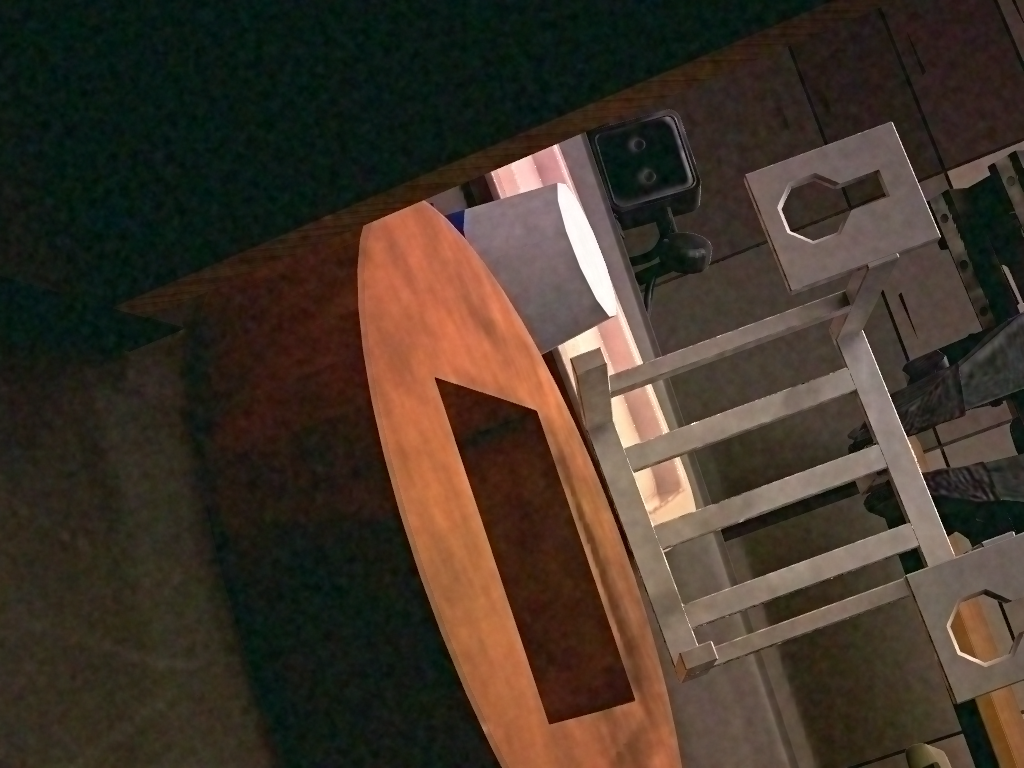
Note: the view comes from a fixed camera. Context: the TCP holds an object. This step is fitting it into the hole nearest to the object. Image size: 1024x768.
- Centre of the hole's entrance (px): (542, 550)
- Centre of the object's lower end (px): (628, 532)
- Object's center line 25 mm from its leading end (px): (734, 493)
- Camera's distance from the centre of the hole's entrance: 40.7 cm
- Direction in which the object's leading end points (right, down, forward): [-0.94, 0.34, 0.00]
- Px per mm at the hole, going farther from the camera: 1.1
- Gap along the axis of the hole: 17.0 mm
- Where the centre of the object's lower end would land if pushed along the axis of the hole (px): (558, 557)
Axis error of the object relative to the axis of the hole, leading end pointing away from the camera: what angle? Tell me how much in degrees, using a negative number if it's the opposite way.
-13
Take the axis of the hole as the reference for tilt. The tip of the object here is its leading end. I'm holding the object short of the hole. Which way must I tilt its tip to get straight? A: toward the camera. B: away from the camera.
B
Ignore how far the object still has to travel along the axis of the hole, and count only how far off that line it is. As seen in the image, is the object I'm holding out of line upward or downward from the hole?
downward
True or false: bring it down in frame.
False
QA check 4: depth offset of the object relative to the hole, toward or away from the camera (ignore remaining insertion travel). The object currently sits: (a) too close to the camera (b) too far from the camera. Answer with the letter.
b
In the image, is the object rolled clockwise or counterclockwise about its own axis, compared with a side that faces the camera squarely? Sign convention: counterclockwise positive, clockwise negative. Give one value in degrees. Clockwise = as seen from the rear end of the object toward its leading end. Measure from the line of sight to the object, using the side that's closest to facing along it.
-6
